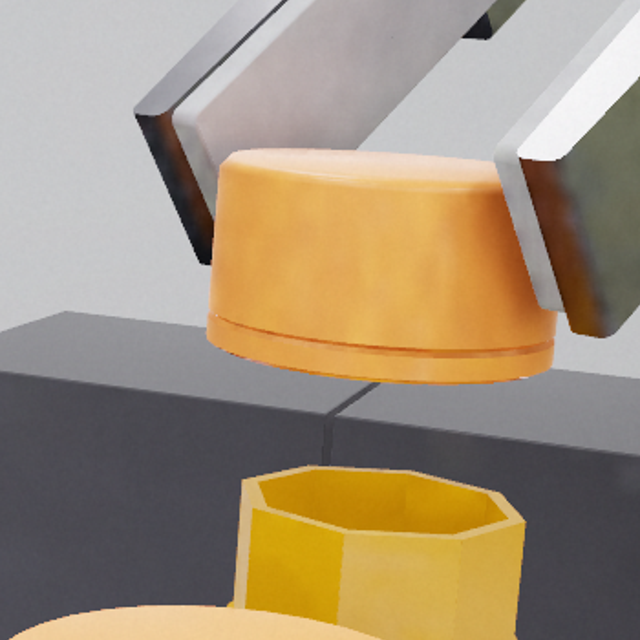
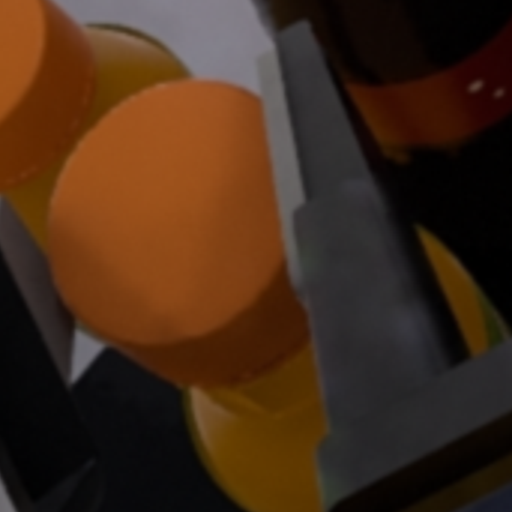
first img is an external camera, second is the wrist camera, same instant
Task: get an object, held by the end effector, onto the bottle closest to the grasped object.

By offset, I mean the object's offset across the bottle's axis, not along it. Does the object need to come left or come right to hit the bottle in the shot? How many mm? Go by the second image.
Left, 3 mm
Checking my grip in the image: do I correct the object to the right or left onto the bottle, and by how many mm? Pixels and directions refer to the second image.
Left, 3 mm
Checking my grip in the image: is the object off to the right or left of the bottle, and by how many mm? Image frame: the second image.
Right, 3 mm
